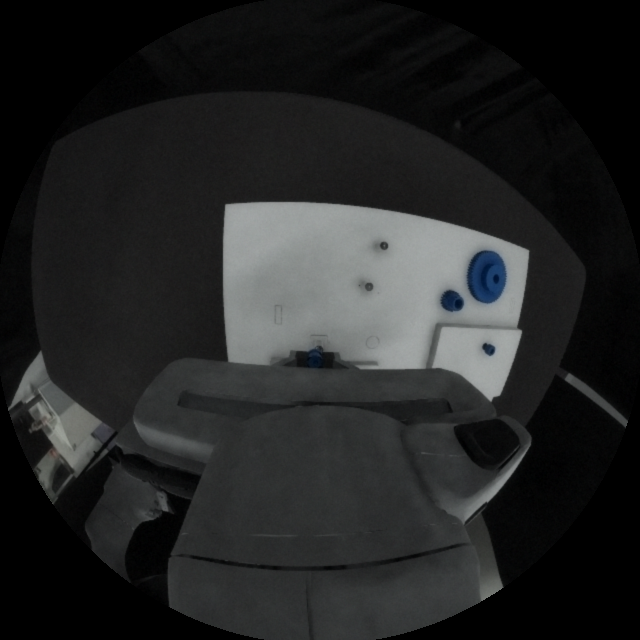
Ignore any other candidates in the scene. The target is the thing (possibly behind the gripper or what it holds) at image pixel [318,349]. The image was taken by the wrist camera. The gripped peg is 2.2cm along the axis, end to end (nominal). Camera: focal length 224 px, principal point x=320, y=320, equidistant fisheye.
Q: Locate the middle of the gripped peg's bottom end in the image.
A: x=314, y=356
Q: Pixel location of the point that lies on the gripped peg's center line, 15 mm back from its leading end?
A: x=314, y=362
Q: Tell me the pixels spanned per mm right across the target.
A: 1.0
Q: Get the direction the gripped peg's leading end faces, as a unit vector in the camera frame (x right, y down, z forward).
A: [-0.04, -0.20, 0.98]
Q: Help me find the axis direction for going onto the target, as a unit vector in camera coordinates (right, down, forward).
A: [-0.02, -0.28, 0.96]
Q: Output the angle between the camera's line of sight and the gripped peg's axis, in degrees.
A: 21.0 degrees
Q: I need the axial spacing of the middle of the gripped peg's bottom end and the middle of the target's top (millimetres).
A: 19.0 mm
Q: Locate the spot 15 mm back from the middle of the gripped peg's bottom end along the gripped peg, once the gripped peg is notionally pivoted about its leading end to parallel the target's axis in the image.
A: x=314, y=364
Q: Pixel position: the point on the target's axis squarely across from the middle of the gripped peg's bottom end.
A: x=319, y=358
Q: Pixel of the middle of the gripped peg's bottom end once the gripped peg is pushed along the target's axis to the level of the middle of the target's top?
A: x=314, y=347
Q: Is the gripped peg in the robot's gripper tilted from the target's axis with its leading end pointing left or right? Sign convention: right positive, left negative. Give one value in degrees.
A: -1.2
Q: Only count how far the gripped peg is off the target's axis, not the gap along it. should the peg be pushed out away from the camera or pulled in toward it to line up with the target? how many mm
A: pushed out away from the camera, 2.2 mm
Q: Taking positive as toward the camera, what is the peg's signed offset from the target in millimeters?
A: +2.2 mm
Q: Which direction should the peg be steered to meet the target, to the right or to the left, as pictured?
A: It should be steered to the right.
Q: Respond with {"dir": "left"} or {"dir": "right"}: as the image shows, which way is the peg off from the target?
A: {"dir": "left"}
